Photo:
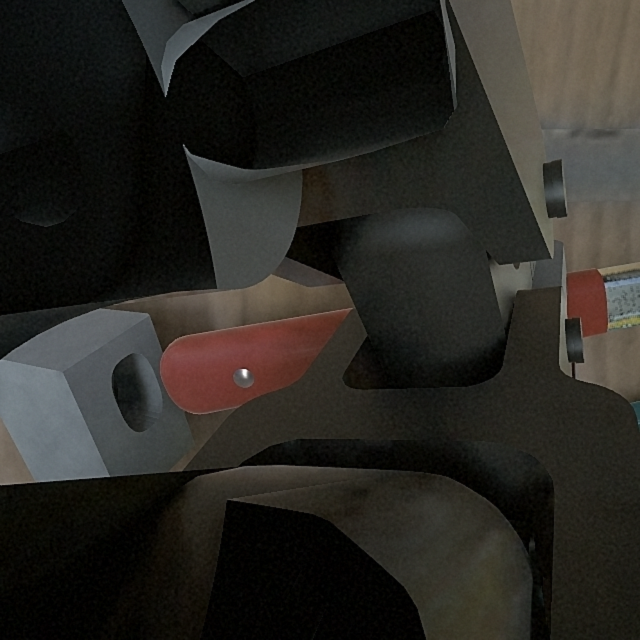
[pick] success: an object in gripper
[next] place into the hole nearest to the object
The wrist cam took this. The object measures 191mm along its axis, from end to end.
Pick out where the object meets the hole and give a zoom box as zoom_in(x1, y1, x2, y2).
zoom_in(30, 300, 330, 600)
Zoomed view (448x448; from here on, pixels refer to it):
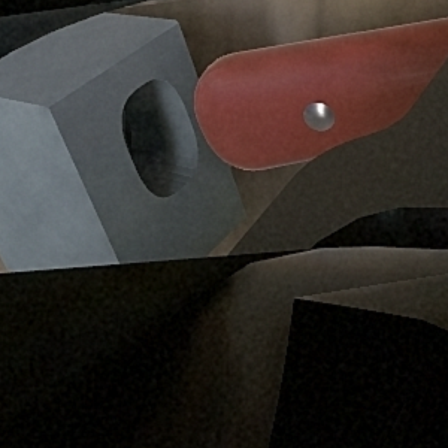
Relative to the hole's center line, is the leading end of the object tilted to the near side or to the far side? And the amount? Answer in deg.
14° to the near side
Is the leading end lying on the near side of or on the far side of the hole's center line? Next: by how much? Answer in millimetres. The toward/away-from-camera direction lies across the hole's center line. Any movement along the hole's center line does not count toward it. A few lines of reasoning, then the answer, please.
Leading end at (205, 119), hole at (161, 138)
Gap along the axis ≈ 6.9 mm
Pushed straight in, it lands at (171, 113)
Its miss has a component of 2.9 px to the far side
Scale that way ≈ 5.21 px/mm
Offset = 2.9 / 5.21 = 0.6 mm
=> 0.6 mm to the far side
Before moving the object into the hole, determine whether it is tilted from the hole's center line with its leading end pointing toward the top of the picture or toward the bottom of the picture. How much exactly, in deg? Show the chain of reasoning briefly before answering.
Leading end at (205, 119)
30 mm back along its center line: (405, 84)
If it were straight, that would be at (378, 152)
The difference has a component of 75.3 px toward the top of the picture
At about 7.75 px/mm, that's 75.3 / 7.75 = 9.7 mm
Its rear end leans asin(9.7 / 30) = 19° that way, so its leading end points toward the bottom of the picture
=> 19° down
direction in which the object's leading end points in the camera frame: [-0.96, 0.18, 0.22]
